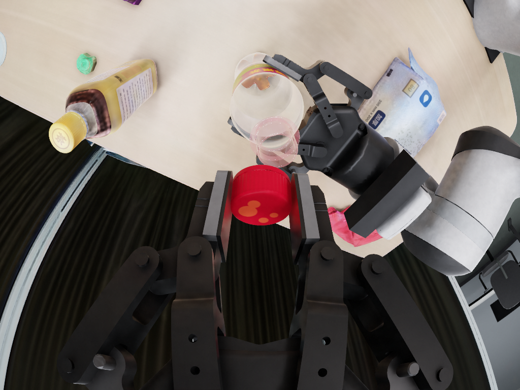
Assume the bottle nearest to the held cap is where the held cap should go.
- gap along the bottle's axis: 27.6 mm
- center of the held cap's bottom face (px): [261, 185]
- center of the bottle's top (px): [277, 151]
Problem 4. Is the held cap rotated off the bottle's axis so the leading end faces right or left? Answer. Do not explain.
right
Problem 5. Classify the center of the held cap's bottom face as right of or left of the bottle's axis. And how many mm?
12.6 mm left
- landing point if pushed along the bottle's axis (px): [257, 156]
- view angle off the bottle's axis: 32.0°
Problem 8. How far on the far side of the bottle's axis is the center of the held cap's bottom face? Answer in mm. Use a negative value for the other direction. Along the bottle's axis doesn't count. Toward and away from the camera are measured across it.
0.4
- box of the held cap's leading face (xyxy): [232, 164, 290, 202]
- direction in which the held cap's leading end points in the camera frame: [0.01, -0.79, 0.62]
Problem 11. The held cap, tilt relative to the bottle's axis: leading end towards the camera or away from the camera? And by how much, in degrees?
9.4° towards
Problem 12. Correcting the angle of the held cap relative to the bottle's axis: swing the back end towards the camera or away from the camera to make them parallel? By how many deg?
9.4° towards
